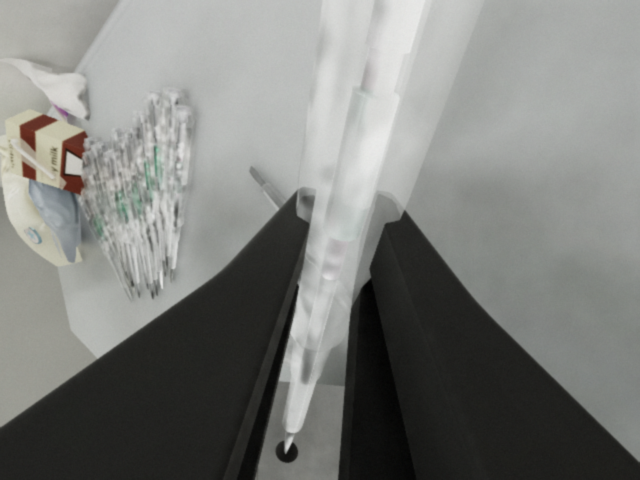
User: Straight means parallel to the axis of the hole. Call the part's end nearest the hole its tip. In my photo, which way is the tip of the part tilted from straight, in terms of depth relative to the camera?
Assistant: Away from the camera
